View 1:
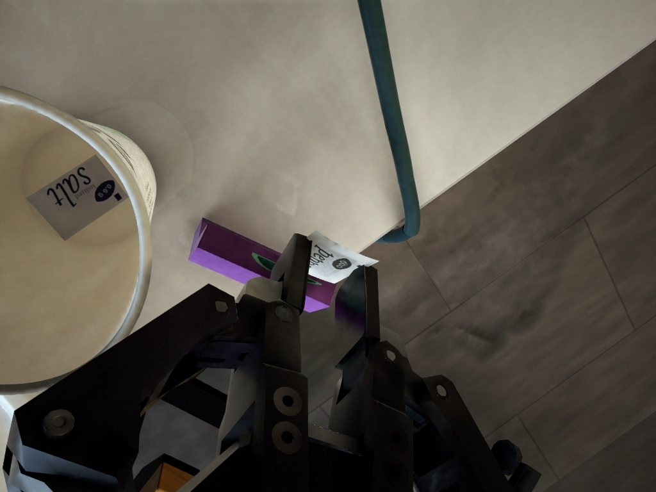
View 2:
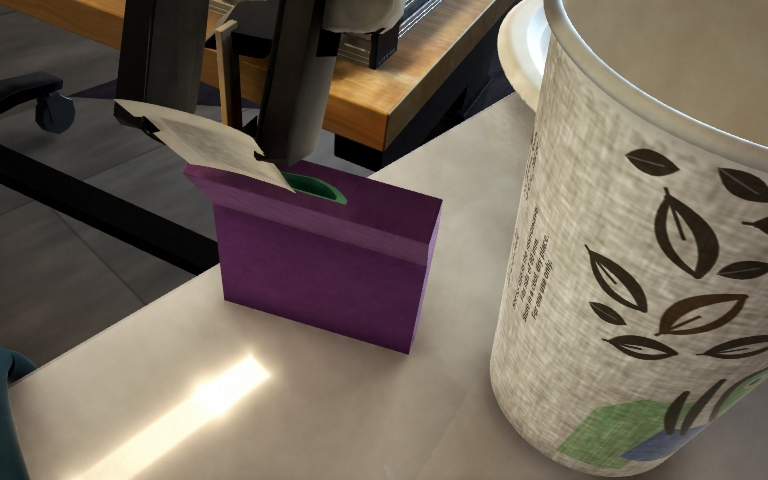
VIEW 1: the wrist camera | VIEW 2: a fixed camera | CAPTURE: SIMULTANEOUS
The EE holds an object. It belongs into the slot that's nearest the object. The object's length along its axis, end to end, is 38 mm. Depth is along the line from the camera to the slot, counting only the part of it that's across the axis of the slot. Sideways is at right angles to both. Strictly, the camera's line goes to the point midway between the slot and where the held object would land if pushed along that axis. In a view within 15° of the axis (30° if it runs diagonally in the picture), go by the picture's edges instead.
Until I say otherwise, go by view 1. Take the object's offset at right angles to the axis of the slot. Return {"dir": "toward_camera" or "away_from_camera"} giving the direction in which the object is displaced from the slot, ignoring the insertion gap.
{"dir": "away_from_camera"}
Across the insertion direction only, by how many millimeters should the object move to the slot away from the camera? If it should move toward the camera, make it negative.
-8 mm
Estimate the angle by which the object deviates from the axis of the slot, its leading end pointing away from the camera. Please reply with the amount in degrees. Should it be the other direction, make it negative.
-3
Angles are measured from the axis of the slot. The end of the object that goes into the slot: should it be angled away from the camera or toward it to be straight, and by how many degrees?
Away from the camera, 3°
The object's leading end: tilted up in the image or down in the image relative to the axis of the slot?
down
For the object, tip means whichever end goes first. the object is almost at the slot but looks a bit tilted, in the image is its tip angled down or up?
its tip is angled down.
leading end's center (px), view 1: (307, 272)
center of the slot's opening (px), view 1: (286, 272)
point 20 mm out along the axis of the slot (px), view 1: (303, 263)
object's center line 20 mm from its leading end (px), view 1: (327, 260)
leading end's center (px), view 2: (243, 176)
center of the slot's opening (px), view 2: (282, 177)
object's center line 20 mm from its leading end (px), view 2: (216, 148)
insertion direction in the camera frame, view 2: [0.05, 0.25, 0.97]
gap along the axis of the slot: 3 mm
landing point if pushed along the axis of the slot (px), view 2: (246, 180)
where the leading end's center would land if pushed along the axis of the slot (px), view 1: (305, 273)
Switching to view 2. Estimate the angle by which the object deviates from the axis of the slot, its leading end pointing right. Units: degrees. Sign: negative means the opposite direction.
1
